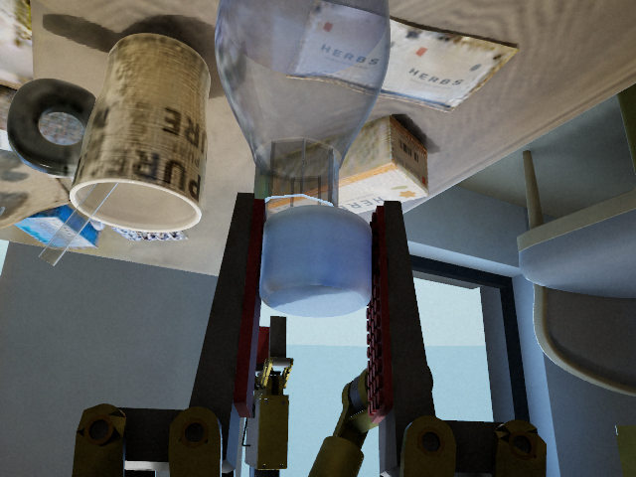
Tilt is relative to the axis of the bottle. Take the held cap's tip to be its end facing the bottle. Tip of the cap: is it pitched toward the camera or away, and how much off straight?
Away, 5°

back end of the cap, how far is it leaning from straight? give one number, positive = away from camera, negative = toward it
-5°

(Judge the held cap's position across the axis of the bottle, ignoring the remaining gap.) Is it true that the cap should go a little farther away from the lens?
Yes

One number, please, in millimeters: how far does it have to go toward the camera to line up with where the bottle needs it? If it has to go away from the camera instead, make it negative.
-4 mm

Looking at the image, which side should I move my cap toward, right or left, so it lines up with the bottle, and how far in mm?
Left, 7 mm

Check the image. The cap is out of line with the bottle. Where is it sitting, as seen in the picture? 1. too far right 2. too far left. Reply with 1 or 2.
1
